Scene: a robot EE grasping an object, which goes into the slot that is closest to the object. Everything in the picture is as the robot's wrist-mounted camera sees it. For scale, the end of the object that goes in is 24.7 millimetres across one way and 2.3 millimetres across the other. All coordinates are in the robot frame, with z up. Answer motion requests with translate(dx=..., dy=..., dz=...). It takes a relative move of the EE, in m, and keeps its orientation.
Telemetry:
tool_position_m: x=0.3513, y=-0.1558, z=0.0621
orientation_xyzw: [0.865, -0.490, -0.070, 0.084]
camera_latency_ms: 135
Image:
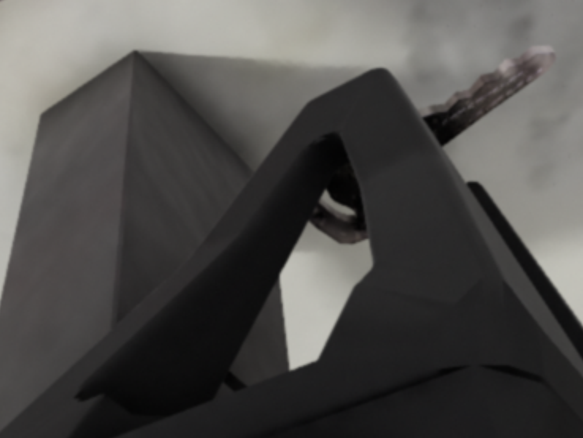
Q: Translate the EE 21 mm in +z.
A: translate(dx=0.0000, dy=0.0000, dz=0.0210)

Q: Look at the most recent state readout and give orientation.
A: [0.865, -0.490, -0.070, 0.084]
